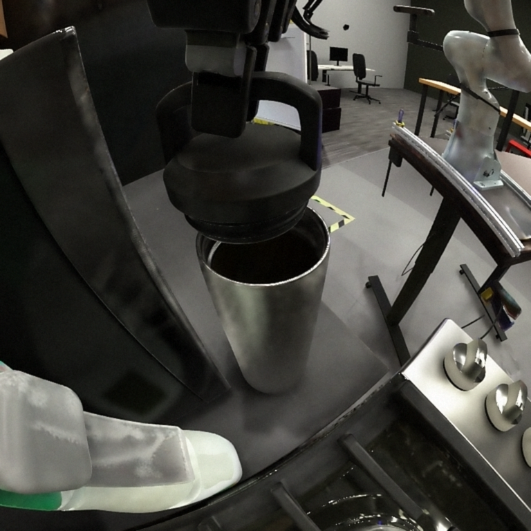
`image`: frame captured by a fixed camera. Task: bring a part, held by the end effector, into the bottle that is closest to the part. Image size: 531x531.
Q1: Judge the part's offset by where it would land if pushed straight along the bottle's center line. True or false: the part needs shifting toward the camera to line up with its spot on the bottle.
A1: True
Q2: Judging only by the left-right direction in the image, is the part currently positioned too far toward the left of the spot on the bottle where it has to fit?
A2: Yes
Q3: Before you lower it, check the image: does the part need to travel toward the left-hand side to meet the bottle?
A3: No
